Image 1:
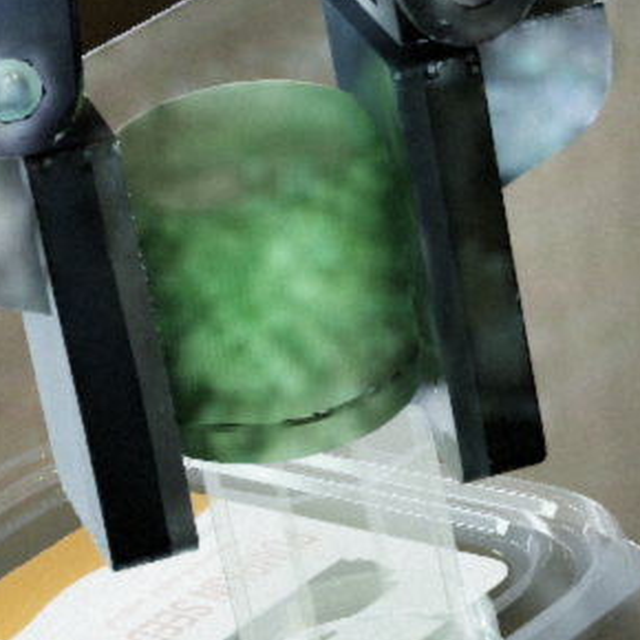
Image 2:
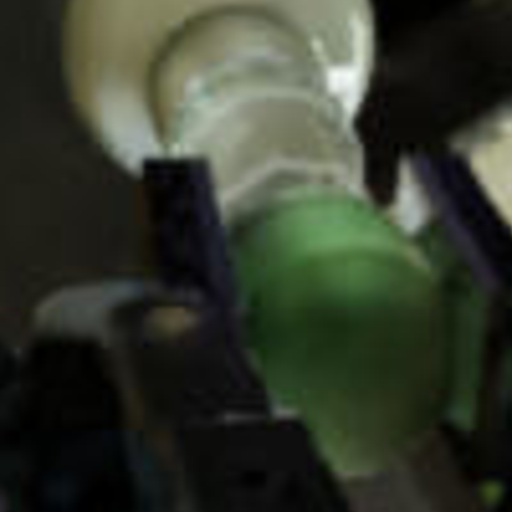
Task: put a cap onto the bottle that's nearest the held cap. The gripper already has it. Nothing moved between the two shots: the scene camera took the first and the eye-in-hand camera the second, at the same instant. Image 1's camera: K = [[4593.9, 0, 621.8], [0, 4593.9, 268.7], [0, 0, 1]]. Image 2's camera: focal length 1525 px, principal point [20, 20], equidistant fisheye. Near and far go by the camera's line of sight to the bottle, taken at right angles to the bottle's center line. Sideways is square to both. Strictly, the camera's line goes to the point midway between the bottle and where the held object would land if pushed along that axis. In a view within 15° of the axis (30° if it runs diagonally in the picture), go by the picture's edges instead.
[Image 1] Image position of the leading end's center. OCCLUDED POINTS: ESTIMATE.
[277, 384]
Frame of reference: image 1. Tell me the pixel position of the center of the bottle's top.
[316, 449]
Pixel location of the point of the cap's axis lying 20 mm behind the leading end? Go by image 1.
[243, 177]
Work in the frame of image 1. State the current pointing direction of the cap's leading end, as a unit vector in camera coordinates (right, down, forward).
[0.10, 0.86, 0.50]
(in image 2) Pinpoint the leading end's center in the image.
[307, 292]
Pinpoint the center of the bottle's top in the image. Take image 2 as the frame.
[292, 238]
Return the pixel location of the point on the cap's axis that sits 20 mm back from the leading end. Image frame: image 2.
[339, 360]
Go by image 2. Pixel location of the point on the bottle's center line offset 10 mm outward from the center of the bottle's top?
[307, 278]
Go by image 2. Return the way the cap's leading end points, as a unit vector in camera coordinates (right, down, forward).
[0.02, -0.17, 0.99]
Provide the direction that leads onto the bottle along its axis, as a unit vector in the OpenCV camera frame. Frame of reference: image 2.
[0.00, -0.31, 0.95]
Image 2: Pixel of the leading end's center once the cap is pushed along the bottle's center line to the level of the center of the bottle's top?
[300, 273]
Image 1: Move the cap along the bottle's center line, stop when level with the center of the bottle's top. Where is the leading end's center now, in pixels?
[288, 434]
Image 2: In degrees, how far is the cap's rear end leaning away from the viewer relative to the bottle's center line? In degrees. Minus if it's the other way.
-8
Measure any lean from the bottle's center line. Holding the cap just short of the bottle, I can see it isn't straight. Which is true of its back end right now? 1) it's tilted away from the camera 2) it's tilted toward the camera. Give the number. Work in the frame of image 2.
2
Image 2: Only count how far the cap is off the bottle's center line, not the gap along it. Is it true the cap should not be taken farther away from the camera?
Yes
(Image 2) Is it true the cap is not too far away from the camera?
No
